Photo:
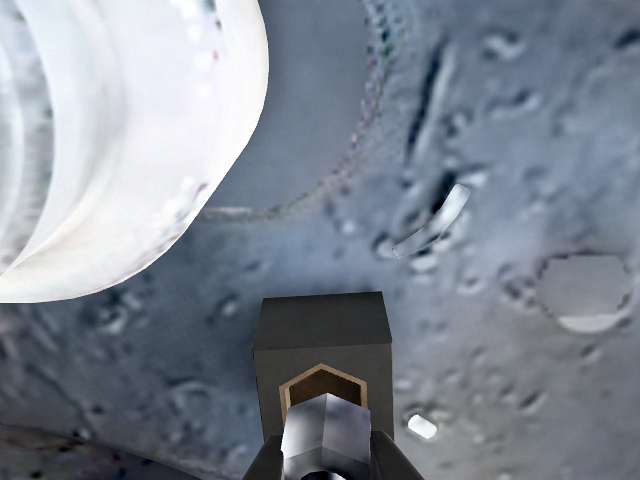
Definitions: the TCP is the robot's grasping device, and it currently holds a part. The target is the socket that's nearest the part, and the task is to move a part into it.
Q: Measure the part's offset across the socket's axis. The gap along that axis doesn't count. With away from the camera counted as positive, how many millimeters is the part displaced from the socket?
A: -7.9 mm
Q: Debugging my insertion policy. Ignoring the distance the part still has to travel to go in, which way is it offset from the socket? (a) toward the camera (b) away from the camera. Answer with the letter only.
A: a
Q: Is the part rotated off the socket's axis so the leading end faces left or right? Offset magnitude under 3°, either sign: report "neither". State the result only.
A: Right
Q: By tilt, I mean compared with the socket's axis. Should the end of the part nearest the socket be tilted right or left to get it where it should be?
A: left
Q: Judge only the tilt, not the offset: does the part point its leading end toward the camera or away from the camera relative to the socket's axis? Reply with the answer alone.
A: Toward
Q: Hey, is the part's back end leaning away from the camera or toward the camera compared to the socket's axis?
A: Away
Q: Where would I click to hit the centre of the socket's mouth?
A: [324, 405]
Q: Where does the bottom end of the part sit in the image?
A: [329, 424]
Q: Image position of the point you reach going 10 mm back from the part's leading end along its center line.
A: [325, 473]
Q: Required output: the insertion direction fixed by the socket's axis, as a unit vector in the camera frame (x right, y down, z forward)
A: [0.01, -0.35, 0.94]
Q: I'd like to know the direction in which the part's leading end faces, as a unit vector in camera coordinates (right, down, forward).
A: [0.09, -0.55, 0.83]
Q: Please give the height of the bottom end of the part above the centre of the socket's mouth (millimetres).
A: 16.3 mm
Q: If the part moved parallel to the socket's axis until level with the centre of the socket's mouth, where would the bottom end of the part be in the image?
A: [329, 373]
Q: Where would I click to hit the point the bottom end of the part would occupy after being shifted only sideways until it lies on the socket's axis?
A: [324, 459]
